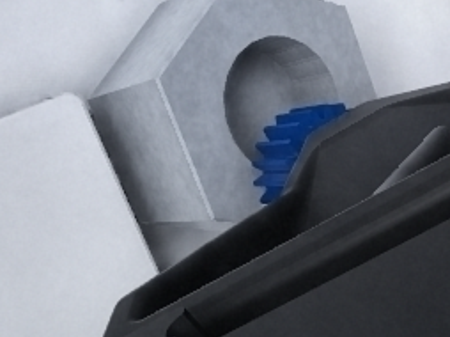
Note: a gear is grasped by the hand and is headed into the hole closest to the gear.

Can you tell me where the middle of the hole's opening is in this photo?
[284, 105]

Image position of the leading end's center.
[304, 169]

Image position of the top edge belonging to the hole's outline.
[273, 35]

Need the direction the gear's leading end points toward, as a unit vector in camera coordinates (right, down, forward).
[-0.62, 0.02, 0.79]

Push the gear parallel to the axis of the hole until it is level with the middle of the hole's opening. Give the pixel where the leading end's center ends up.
[298, 169]

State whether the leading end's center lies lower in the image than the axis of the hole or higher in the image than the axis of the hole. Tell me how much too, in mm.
11.9 mm lower

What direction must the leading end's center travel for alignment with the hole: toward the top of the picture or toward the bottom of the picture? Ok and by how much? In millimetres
11.9 mm up

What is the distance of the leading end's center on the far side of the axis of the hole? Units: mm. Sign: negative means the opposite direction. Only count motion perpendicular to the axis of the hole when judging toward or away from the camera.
0.6

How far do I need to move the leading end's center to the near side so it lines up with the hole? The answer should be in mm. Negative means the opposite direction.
0.6

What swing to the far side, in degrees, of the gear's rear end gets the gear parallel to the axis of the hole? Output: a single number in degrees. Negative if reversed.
1

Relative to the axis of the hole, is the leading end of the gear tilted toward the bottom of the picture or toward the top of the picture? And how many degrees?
2 degrees up
